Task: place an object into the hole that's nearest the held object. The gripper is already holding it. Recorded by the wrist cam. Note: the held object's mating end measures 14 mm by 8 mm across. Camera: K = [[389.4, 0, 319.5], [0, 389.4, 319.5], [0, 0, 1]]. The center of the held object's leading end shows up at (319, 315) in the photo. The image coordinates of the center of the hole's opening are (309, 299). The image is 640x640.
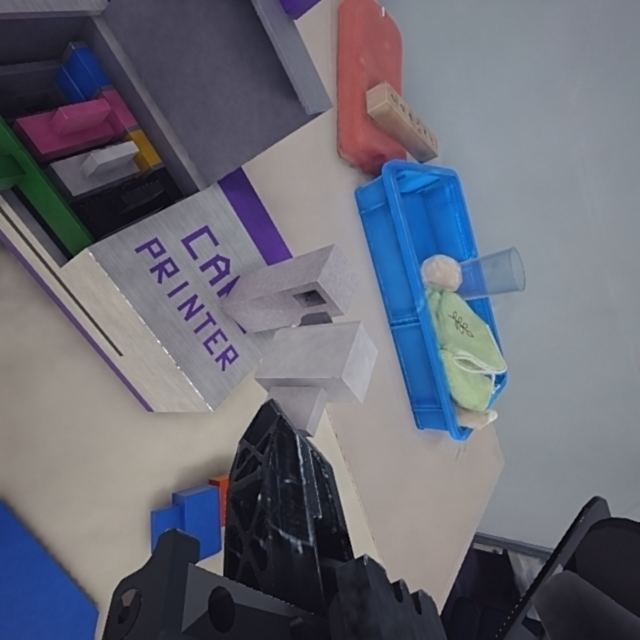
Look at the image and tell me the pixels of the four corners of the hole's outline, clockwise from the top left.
(291, 295), (315, 289), (327, 303), (303, 308)

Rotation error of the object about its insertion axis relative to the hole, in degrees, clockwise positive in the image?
+6

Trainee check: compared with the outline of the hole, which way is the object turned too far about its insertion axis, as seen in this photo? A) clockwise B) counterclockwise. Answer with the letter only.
A

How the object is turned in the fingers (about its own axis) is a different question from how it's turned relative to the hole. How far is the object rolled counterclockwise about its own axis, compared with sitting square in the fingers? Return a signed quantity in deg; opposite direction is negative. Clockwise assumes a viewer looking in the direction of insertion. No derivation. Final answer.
-5

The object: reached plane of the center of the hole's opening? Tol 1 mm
No

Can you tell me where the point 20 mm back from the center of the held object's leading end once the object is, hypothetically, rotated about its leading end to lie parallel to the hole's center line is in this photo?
(304, 349)

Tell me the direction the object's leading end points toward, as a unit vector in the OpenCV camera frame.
[0.32, -0.75, 0.57]

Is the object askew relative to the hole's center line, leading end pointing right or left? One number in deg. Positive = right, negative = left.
-1

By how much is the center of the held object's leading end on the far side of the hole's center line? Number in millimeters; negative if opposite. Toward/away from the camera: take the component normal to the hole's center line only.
-5

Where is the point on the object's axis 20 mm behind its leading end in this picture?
(305, 349)

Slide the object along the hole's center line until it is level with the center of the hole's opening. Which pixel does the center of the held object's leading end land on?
(326, 300)

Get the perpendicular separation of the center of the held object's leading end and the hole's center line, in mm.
9
